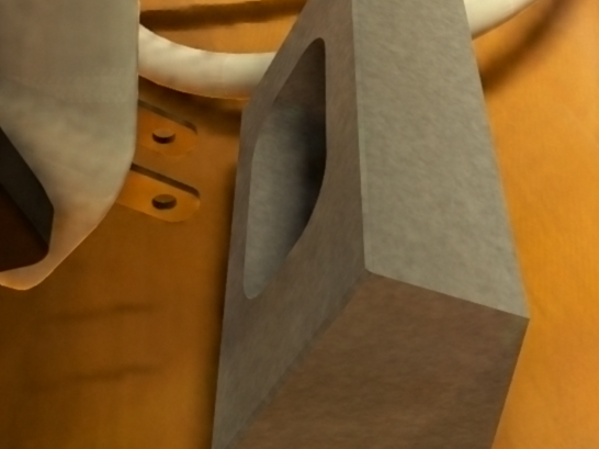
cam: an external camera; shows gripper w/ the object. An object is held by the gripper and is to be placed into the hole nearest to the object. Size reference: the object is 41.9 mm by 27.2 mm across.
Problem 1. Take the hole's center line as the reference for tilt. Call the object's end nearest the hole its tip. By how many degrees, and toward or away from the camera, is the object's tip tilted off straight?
14 degrees, away from the camera.
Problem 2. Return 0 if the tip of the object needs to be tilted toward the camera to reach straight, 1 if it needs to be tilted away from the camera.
0
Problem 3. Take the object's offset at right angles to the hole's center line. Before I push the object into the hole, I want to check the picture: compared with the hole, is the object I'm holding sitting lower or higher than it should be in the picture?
lower
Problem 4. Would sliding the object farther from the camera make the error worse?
No
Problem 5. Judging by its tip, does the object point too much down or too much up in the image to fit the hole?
down
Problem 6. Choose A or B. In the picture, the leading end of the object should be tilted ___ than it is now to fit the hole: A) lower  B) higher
B
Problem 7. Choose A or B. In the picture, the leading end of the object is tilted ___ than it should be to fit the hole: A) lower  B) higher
A
